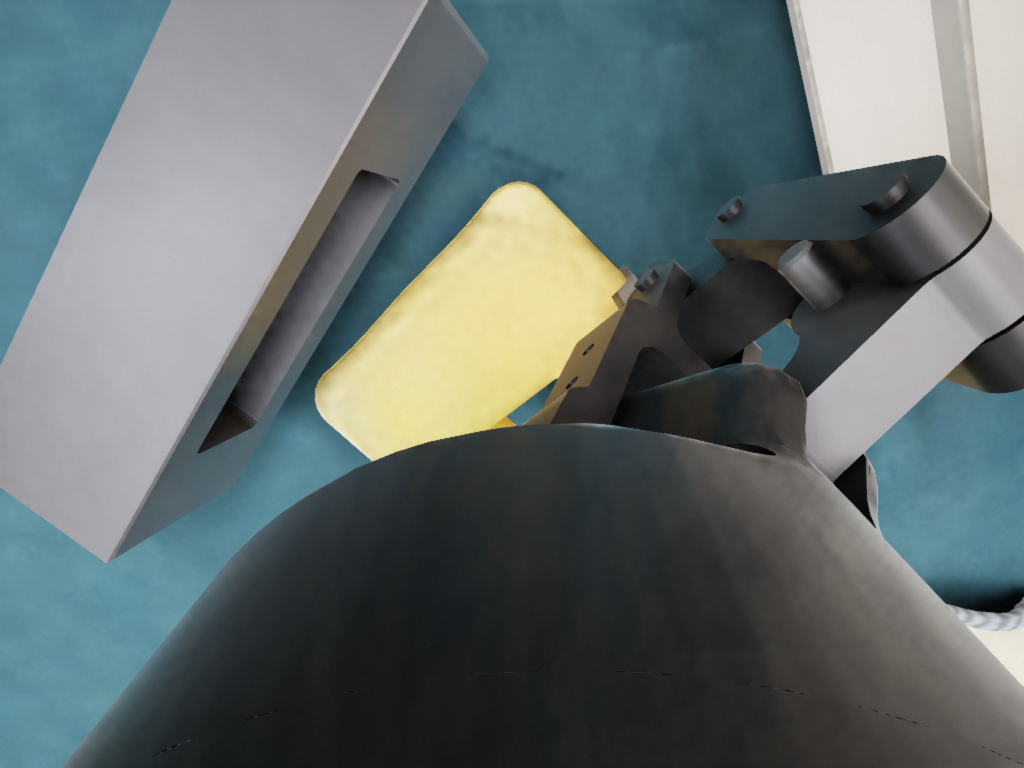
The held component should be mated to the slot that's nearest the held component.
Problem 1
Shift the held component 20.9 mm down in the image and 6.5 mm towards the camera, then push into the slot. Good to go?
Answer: Not yet. Swing the held component's back end 7 deg up in the image and 11 deg towards the camera, pivoting on its leading end. Then make that move, and guide it straight in.

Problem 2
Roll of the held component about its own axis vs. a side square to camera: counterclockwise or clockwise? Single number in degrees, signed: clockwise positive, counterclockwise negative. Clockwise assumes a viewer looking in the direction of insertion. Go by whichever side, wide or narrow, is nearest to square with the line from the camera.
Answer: -13
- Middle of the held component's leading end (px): [410, 281]
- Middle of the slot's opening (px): [300, 314]
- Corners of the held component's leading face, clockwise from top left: [502, 179], [507, 178], [337, 363], [308, 391]
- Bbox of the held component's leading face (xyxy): [308, 178, 507, 391]
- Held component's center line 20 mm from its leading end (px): [472, 339]
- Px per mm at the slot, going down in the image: 4.4
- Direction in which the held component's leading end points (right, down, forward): [-0.72, -0.67, -0.17]
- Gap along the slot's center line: 14.6 mm
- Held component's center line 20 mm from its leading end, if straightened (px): [479, 330]
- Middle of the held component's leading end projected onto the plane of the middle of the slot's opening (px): [359, 246]
